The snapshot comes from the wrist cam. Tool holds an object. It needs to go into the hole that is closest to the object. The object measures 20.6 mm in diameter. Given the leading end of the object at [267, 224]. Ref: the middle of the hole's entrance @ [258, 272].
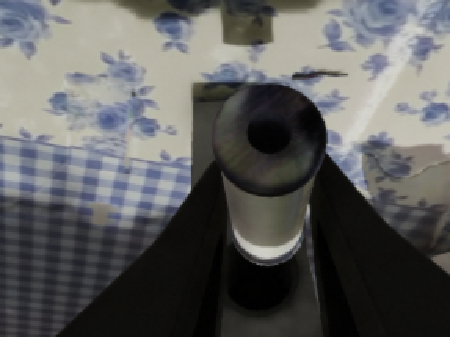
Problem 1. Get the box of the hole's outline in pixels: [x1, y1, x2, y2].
[222, 238, 293, 310]
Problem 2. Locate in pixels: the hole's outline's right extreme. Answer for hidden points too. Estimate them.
[293, 271]
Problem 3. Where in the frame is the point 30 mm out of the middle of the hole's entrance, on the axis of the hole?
[256, 213]
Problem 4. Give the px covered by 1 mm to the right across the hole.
3.3
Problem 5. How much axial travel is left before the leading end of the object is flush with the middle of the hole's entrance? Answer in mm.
24 mm
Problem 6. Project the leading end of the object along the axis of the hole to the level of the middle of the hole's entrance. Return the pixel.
[267, 269]
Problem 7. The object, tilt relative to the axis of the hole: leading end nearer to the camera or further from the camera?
Further
